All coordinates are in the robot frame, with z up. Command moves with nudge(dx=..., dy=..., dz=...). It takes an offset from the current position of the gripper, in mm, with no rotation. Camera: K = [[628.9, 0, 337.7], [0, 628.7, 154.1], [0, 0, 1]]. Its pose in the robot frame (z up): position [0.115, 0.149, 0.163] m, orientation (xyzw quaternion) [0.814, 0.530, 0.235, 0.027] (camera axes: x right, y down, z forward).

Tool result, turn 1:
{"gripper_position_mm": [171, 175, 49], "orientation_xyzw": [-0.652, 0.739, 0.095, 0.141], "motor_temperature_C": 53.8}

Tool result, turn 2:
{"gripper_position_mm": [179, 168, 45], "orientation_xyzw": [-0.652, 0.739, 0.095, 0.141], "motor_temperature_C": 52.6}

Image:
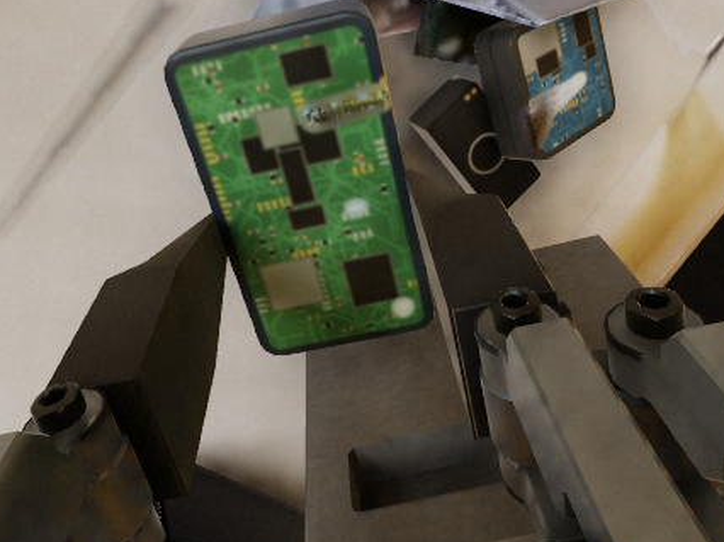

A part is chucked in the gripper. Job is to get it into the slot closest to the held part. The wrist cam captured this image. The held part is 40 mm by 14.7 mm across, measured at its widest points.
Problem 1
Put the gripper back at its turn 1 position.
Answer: nudge(dx=-8, dy=7, dz=4)
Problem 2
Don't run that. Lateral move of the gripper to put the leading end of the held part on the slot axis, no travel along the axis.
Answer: nudge(dx=1, dy=6, dz=26)
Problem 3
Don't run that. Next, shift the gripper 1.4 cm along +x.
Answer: nudge(dx=14, dy=0, dz=0)
